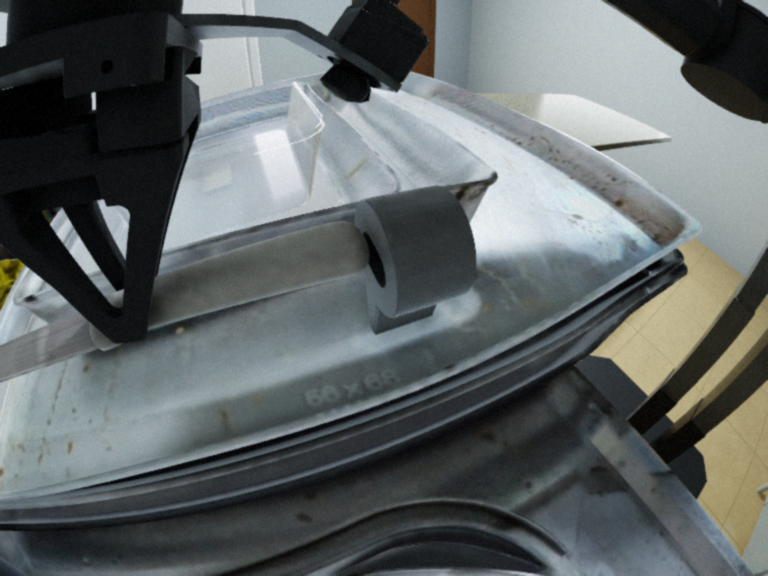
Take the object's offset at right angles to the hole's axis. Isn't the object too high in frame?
Yes

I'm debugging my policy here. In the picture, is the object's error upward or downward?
Upward

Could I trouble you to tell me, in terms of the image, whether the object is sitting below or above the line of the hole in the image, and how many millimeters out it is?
Above, 7 mm
